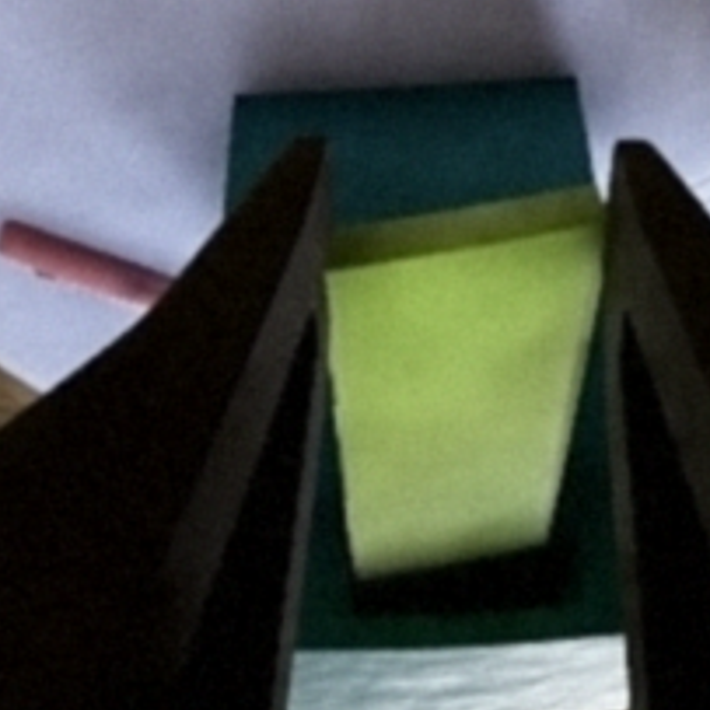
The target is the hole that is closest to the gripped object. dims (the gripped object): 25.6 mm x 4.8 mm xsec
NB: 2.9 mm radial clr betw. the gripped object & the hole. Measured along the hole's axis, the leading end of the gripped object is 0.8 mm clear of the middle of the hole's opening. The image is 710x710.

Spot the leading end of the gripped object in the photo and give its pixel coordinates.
(448, 547)

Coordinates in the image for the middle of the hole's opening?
(462, 578)

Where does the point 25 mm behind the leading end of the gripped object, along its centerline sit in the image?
(452, 472)

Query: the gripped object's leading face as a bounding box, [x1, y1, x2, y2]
[350, 513, 546, 579]

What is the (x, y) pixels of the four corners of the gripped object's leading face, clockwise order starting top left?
(350, 549), (537, 513), (546, 542), (357, 579)

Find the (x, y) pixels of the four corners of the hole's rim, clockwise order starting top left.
(342, 547), (576, 535), (585, 604), (342, 617)

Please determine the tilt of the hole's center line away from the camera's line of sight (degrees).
19

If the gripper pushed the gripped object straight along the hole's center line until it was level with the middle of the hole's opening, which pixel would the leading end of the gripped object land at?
(448, 549)

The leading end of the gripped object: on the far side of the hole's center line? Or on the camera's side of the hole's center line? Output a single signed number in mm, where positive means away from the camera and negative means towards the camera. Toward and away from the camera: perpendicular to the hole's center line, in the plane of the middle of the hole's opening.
4.4

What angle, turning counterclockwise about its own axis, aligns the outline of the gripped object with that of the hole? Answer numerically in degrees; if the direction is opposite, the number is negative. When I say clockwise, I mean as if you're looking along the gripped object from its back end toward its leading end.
-10

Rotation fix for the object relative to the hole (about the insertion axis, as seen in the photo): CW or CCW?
CW

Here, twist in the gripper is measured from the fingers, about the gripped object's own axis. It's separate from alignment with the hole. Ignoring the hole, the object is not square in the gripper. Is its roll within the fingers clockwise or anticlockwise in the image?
Anticlockwise

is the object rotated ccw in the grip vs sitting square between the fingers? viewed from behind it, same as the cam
yes

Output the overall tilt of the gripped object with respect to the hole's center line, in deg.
1

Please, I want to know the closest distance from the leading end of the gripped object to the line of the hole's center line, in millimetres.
4.8
